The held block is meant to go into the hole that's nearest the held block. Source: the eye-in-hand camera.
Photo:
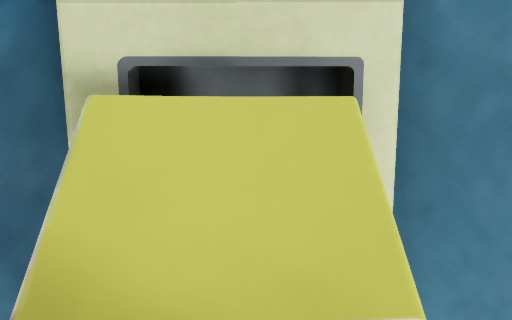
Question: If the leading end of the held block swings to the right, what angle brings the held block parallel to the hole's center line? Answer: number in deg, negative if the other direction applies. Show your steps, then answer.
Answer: Leading end at (223, 187)
30 mm back along its center line: (223, 267)
If it were straight, that would be at (225, 221)
The difference has a component of 2.1 px to the left
At about 3.92 px/mm, that's 2.1 / 3.92 = 0.5 mm
Its back end leans asin(0.5 / 30) = 1° that way, so its leading end points to the right
So: -1

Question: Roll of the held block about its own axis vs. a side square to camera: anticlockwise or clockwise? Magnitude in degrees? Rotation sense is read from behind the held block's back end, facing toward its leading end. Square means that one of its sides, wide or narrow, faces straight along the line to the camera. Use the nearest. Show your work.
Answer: Across its leading end, its midline runs from (105, 189) to (339, 186)
Square to the camera, that would run from (104, 188) to (339, 186)
So it's rolled about 1° anticlockwise
So: Anticlockwise, 1°

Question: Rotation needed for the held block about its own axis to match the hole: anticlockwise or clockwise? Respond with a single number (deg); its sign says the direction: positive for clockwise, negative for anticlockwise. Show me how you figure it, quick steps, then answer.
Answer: Across its leading end, its midline runs from (105, 189) to (339, 186)
Matched to the hole, that would run from (105, 189) to (339, 185)
So it's rolled about 0°
So: 0

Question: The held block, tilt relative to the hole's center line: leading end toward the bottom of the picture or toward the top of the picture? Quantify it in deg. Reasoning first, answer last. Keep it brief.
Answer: Leading end at (223, 187)
30 mm back along its center line: (223, 267)
If it were straight, that would be at (225, 221)
The difference has a component of 51.2 px toward the bottom of the picture
At about 3.67 px/mm, that's 51.2 / 3.67 = 14.0 mm
Its back end leans asin(14.0 / 30) = 28° that way, so its leading end points toward the top of the picture
So: Up, 28°

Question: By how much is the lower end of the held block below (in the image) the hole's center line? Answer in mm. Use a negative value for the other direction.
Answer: -0.9
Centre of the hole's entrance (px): (243, 174)
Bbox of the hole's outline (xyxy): [127, 63, 354, 277]
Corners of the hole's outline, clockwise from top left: (127, 66), (354, 63), (347, 270), (139, 277)
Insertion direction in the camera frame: [-0.07, -0.23, 0.97]
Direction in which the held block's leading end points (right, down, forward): [-0.05, -0.66, 0.75]
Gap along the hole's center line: 18.7 mm
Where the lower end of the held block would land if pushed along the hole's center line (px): (222, 171)
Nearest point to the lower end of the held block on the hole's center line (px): (246, 189)
